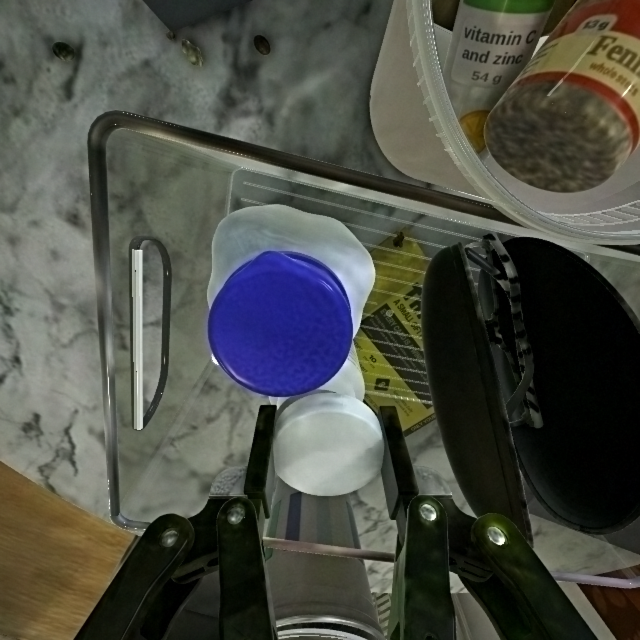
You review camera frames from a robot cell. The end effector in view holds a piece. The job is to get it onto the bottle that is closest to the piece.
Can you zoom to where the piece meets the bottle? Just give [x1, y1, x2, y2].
[210, 300, 420, 510]
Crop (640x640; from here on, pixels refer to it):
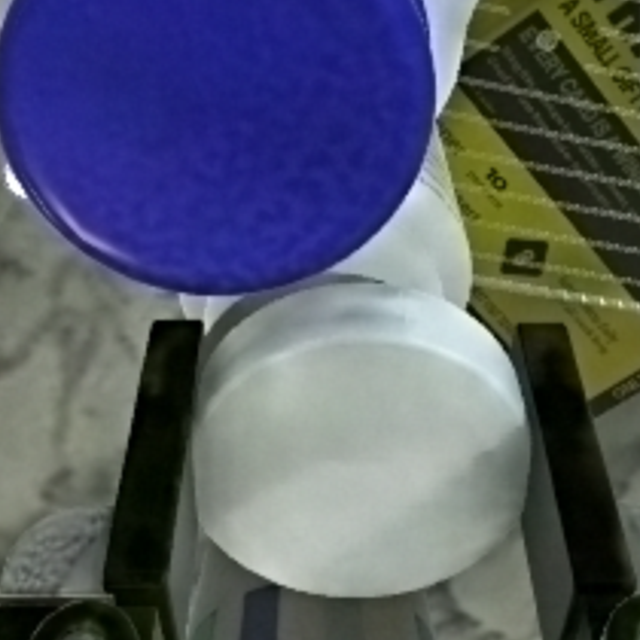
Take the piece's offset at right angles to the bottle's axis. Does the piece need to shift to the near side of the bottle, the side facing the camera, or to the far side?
far
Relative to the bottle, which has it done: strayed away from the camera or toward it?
toward
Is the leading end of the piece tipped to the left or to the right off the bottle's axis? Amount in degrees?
Right, 1°
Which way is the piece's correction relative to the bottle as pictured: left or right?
Left
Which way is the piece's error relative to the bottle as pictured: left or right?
Right
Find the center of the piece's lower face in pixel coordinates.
(357, 415)
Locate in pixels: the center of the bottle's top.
(326, 380)
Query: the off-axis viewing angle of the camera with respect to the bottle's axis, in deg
42°
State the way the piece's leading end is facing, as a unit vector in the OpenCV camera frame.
[-0.01, -0.40, 0.92]
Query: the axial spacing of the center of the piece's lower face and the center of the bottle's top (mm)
11.2 mm
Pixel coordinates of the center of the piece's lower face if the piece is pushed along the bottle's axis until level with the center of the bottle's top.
(354, 361)
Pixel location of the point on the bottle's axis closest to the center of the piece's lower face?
(327, 435)
